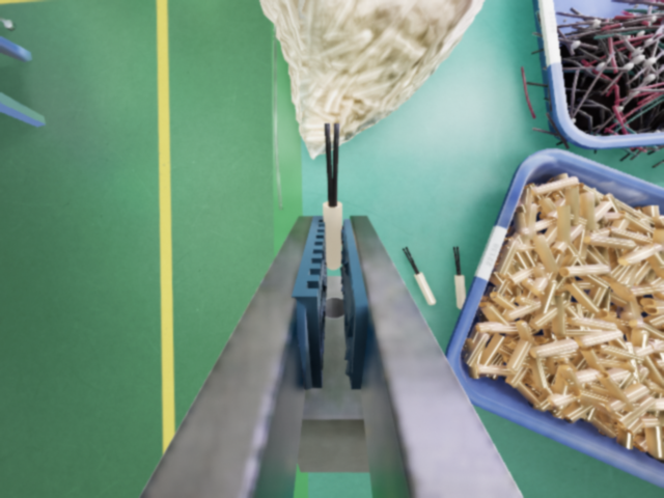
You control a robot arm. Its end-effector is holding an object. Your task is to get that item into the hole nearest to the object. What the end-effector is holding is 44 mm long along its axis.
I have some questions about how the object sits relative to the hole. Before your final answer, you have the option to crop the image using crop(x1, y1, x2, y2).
crop(200, 170, 410, 380)
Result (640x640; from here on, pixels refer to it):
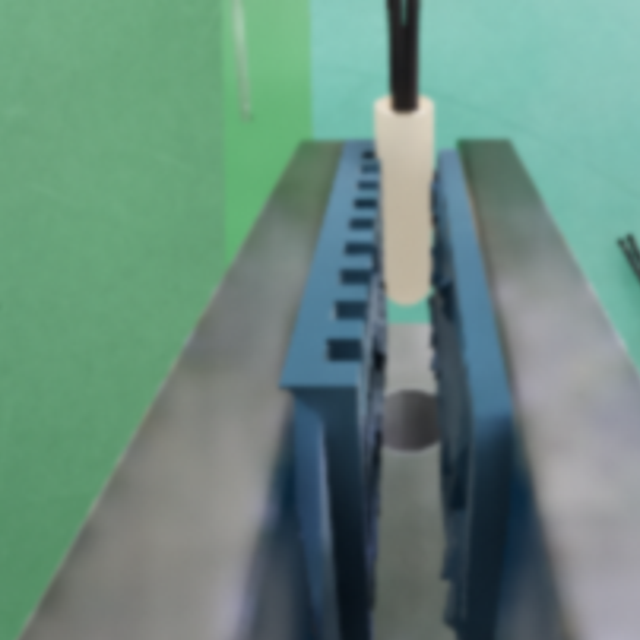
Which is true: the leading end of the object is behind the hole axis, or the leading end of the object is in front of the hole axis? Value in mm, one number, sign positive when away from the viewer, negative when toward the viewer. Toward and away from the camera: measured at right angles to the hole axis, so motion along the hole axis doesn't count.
-3
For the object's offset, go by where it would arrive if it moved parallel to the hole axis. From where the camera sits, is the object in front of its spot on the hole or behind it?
in front
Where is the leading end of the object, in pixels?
(406, 295)
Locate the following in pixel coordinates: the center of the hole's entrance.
(409, 418)
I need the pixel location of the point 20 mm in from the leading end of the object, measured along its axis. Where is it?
(404, 133)
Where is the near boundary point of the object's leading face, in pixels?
(406, 310)
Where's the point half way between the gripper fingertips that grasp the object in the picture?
(405, 240)
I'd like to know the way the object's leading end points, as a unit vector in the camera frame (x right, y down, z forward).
[0.01, 0.85, 0.53]
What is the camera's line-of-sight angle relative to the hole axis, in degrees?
43 degrees
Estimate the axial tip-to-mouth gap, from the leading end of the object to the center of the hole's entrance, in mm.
23 mm
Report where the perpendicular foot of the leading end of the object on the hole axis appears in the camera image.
(404, 280)
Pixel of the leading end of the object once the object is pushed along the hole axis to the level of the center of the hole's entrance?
(410, 435)
